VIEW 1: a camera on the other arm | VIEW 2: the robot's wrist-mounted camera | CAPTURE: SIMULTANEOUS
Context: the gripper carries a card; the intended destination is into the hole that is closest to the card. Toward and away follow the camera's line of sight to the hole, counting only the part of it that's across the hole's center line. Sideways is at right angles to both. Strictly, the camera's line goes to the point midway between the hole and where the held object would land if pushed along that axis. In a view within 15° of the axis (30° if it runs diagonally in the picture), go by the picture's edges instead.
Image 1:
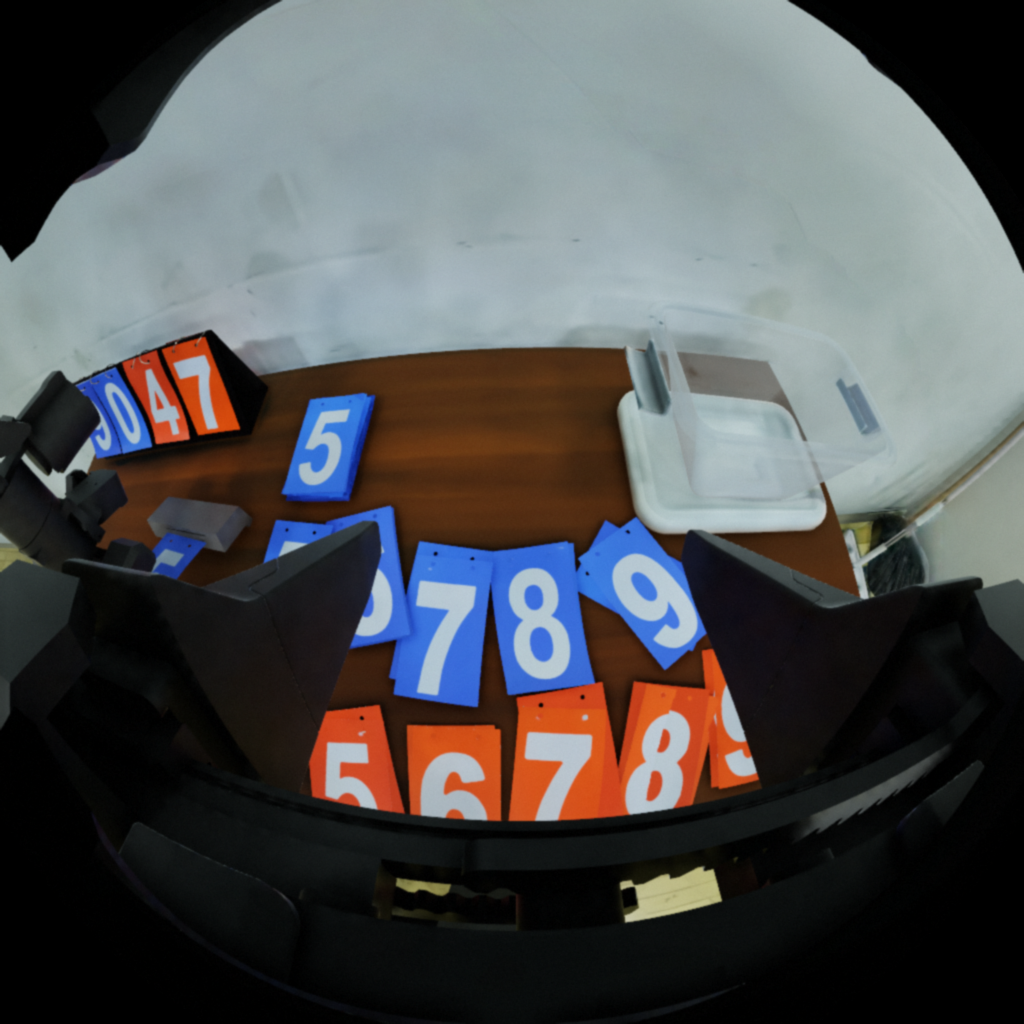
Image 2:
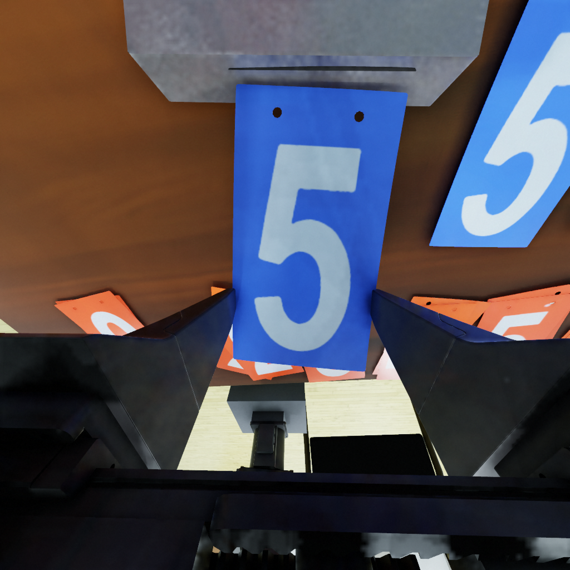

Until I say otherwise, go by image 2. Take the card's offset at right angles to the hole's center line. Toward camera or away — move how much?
5.8 mm toward the camera.
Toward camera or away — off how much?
5.8 mm away from the camera.
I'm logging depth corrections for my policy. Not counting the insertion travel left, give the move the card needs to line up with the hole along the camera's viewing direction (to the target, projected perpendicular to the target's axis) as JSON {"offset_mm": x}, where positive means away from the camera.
{"offset_mm": -5.8}
